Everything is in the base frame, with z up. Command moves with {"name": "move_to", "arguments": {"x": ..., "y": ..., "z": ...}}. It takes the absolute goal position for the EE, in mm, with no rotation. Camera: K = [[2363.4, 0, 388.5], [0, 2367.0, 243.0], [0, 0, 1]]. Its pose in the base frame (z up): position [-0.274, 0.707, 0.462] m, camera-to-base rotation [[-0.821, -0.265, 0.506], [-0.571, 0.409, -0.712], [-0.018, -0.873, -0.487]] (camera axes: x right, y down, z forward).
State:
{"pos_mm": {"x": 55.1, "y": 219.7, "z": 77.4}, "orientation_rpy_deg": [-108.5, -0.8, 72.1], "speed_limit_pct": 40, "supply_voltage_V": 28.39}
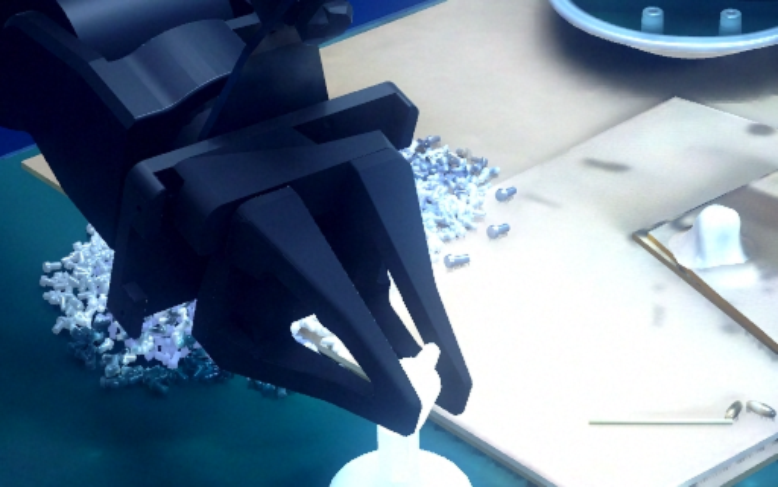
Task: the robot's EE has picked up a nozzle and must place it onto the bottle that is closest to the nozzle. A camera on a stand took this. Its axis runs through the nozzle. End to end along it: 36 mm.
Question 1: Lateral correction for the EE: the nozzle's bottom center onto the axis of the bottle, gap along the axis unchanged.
{"name": "move_to", "arguments": {"x": 55.1, "y": 219.7, "z": 77.4}}
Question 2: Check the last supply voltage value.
28.39 V
